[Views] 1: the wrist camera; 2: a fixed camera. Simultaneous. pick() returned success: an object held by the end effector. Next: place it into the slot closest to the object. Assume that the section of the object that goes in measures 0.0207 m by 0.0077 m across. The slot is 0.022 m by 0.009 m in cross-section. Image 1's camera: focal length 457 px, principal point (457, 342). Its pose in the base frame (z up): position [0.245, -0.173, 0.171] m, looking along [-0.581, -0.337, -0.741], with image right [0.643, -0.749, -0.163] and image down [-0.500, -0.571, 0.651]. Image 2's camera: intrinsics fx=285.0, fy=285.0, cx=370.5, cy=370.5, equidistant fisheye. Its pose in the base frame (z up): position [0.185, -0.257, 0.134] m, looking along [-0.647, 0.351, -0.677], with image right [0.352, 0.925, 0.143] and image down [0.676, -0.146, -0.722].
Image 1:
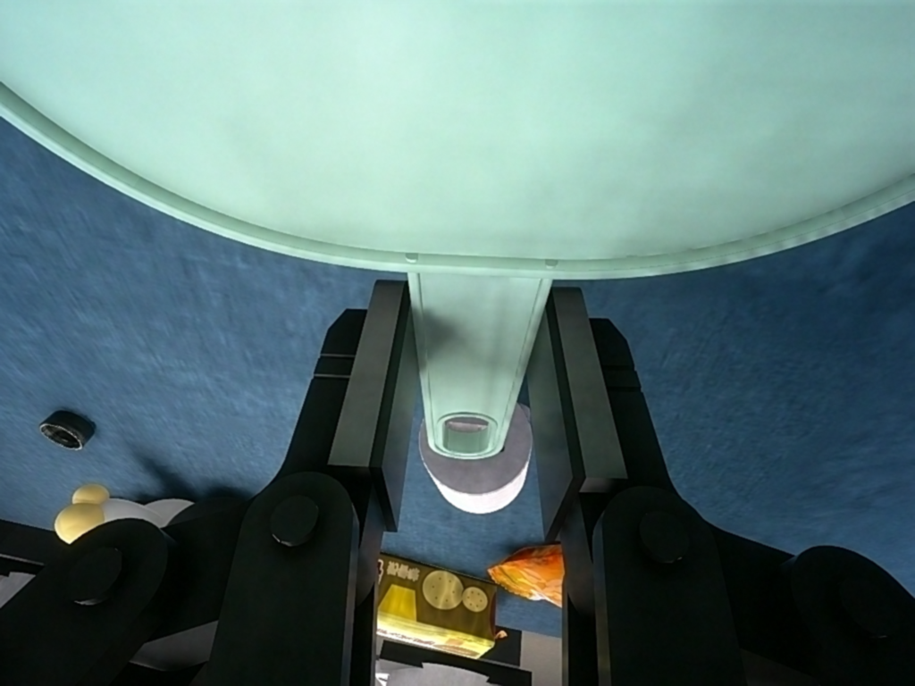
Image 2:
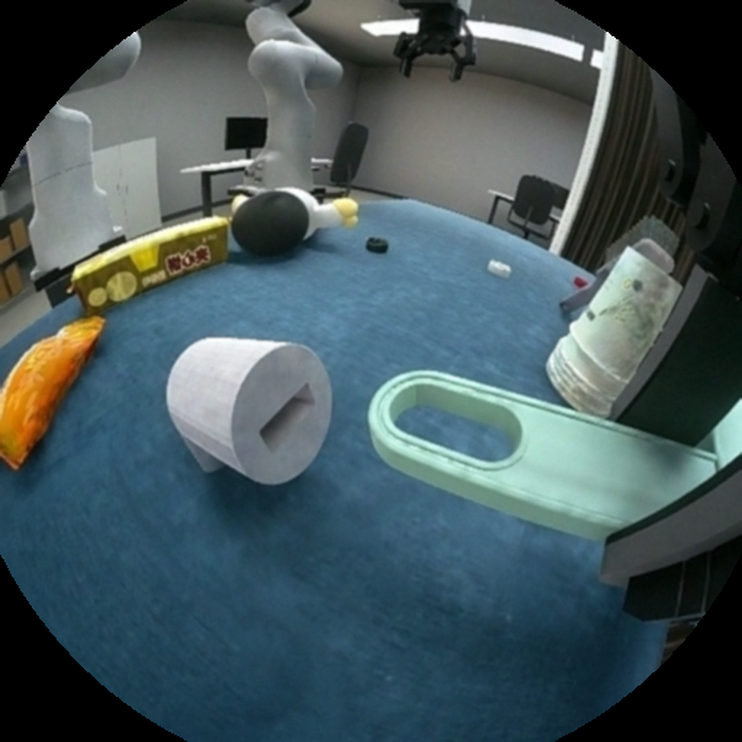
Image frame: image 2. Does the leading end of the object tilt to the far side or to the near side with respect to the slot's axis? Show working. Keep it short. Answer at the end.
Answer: If it were straight, the object would be seen about 65° from end-on
It's seen about 67° from end-on
Its tail end leans 67 - 65 = 2° to the far side, so its leading end points to the near side
So: Near side
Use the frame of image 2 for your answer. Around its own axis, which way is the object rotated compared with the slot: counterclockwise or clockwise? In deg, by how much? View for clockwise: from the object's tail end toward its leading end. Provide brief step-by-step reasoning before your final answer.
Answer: Across its leading end, its midline runs from (363, 422) to (390, 385)
Matched to the slot, that would run from (363, 420) to (390, 387)
So it's rolled about 6° counterclockwise
So: 6 deg counterclockwise
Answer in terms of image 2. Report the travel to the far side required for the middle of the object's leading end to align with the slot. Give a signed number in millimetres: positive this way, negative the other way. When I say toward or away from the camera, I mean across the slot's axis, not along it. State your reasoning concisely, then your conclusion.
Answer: Image 2: leading end at (377, 403), slot at (289, 416)
Image 1: leading end at (464, 447), slot at (474, 436)
Let g be the gap along the axis, d the offset away from image 2's camera, and s the offset downward in image 2
s ≈ -8.1 mm
In image 2 it looks 15.8 mm out along the axis: 0.74 g + 0.67 d + 0.04 s = 15.8
In image 1 it looks -2.7 mm out along the axis: 0.29 g + 0.88 d + 0.38 s = -2.7
Solving: g = 30.5 mm, d = -9.6 mm
So: 9.6
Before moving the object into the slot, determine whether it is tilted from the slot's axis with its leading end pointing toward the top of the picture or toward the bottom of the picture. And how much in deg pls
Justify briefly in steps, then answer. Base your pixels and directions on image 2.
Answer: Leading end at (377, 403)
50 mm back along its center line: (618, 484)
If it were straight, that would be at (633, 443)
The difference has a component of 42.5 px toward the bottom of the picture
At about 5.71 px/mm, that's 42.5 / 5.71 = 7.4 mm
Its tail end leans asin(7.4 / 50) = 9° that way, so its leading end points toward the top of the picture
So: 9 deg up
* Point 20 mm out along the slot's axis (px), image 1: (471, 418)
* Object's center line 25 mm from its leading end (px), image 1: (468, 408)
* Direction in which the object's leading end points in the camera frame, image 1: [-0.02, 0.57, 0.82]
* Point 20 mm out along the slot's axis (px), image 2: (348, 434)
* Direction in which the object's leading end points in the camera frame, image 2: [-0.85, -0.27, 0.45]
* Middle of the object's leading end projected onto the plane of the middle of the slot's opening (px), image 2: (273, 381)
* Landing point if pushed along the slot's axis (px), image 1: (470, 471)
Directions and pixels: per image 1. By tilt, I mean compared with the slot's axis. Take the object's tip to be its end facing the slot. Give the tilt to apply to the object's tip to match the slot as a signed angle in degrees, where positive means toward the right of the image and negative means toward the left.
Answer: +7°
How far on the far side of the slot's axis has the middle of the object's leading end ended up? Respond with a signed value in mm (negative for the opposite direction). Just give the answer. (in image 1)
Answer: -12.0
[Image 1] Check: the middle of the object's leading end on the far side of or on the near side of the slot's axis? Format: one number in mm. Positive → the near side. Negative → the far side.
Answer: 12.0
